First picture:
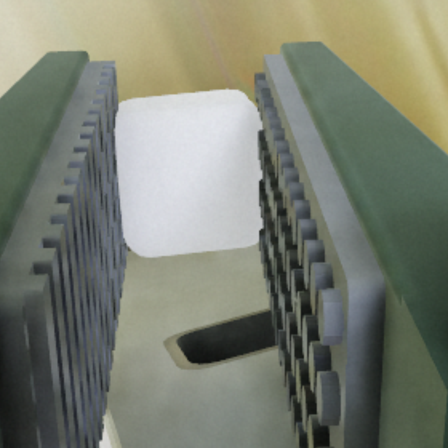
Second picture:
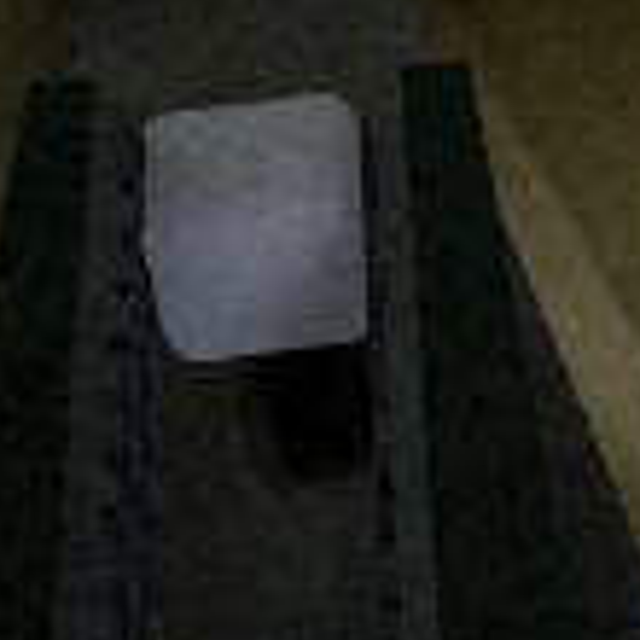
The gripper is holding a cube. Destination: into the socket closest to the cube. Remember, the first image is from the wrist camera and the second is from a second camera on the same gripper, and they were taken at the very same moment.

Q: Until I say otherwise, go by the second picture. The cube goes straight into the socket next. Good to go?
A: Not yet. Swing the cube's tail end 7° left and 7° away from the camera, pivoting on its leading end. Roll it 5° counterclockwise, as seen from its tail end. Move the cube 0.5 cm right. Then guide it straight in.
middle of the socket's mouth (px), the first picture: (255, 331)
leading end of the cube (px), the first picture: (194, 242)
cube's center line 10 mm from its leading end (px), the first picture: (187, 155)
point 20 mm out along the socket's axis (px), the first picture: (219, 167)
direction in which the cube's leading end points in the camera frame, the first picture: [0.08, 0.91, 0.41]
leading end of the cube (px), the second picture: (272, 300)
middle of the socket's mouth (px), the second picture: (368, 383)
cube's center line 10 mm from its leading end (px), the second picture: (256, 211)
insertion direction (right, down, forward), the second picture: [0.26, 0.74, 0.62]
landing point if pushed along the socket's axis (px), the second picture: (312, 410)
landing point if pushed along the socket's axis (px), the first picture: (218, 344)
